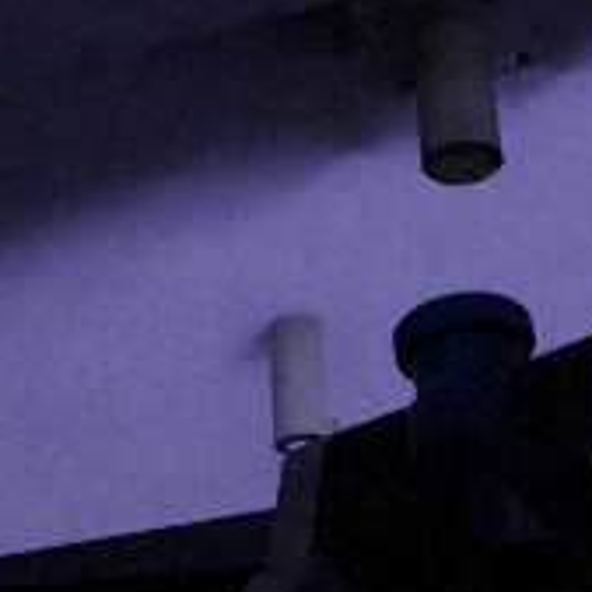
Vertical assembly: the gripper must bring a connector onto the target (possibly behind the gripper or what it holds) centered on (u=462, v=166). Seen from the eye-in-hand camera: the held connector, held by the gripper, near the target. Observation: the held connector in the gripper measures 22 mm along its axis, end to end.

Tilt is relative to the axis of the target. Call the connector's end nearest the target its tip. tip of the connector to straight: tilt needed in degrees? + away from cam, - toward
-7°
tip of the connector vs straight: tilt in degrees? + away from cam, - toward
+7°
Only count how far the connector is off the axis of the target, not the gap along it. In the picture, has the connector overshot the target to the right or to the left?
It has overshot to the left.
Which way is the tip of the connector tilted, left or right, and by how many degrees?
Left, 3 degrees
